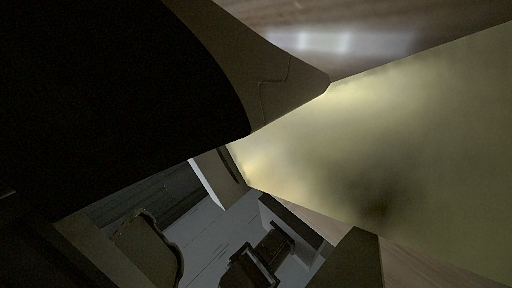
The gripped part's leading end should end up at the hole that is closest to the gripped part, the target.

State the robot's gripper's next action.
Shift the gripped part 11 mm towards the camera. Then guide it straight in.
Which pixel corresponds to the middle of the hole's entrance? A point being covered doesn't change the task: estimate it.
x=220, y=155
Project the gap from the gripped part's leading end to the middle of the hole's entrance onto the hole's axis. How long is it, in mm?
Can't tell exactly at this size: probably 2 to 21 mm. A closer look would help.
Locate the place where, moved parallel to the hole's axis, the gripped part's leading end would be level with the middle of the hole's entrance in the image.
x=229, y=156
